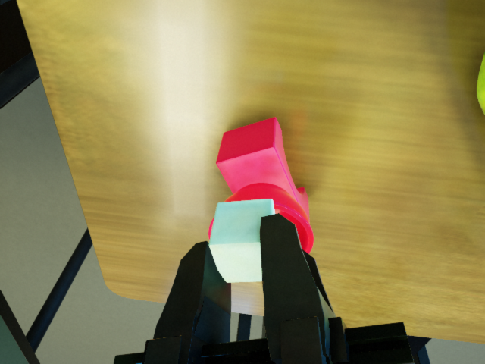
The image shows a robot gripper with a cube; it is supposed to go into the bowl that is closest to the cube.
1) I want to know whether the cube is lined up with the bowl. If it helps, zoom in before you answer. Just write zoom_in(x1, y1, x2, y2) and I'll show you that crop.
zoom_in(120, 100, 360, 340)
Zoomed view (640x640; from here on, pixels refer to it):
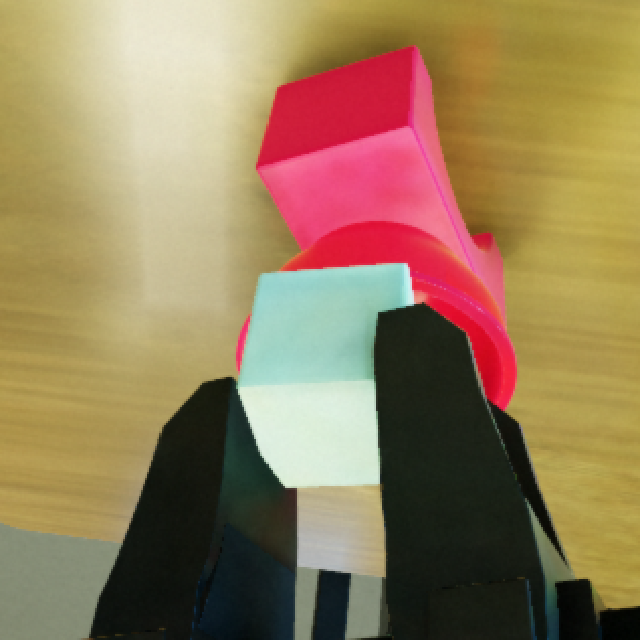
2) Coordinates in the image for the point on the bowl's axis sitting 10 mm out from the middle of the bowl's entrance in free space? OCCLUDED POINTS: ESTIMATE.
[370, 423]
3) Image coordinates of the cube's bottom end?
[345, 319]
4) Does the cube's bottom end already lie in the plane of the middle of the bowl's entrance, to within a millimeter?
Yes
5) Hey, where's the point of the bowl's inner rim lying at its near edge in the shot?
[385, 285]
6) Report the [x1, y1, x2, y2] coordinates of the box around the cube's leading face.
[258, 258, 426, 373]
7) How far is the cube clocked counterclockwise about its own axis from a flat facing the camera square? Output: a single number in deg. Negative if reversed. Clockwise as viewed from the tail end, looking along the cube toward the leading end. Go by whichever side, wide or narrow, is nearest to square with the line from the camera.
13.8
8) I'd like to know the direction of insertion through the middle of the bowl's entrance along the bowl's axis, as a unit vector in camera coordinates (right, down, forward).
[0.10, -0.65, 0.76]
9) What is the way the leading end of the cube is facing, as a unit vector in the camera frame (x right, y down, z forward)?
[0.09, -0.64, 0.76]
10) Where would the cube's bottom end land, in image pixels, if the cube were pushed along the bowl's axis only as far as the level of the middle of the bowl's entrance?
[345, 316]
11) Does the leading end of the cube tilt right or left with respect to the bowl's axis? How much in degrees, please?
0.8 degrees left
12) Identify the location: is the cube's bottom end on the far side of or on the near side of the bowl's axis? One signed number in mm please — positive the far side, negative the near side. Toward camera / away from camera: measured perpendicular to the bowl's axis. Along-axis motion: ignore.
-13
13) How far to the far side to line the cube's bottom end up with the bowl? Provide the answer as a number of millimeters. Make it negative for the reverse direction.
13
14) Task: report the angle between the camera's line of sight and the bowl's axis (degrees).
49.6
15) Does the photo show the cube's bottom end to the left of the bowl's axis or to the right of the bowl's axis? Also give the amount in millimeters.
6 mm left
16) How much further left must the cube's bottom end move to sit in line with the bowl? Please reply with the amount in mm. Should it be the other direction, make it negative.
-6
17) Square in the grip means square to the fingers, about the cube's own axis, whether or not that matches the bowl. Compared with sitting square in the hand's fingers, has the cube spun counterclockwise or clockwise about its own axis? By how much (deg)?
12.4 degrees clockwise
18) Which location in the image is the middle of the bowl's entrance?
[374, 375]
